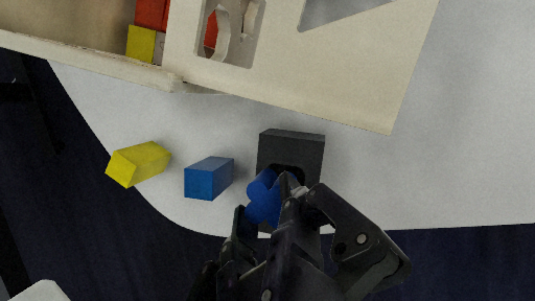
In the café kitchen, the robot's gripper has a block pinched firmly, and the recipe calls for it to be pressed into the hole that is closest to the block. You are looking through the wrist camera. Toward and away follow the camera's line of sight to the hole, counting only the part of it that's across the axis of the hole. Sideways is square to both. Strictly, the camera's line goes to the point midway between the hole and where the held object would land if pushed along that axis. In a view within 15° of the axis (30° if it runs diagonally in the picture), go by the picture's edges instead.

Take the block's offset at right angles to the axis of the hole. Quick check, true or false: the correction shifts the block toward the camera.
True
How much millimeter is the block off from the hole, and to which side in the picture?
3.7 mm to the left
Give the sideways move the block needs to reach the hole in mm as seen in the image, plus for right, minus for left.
+3.7 mm
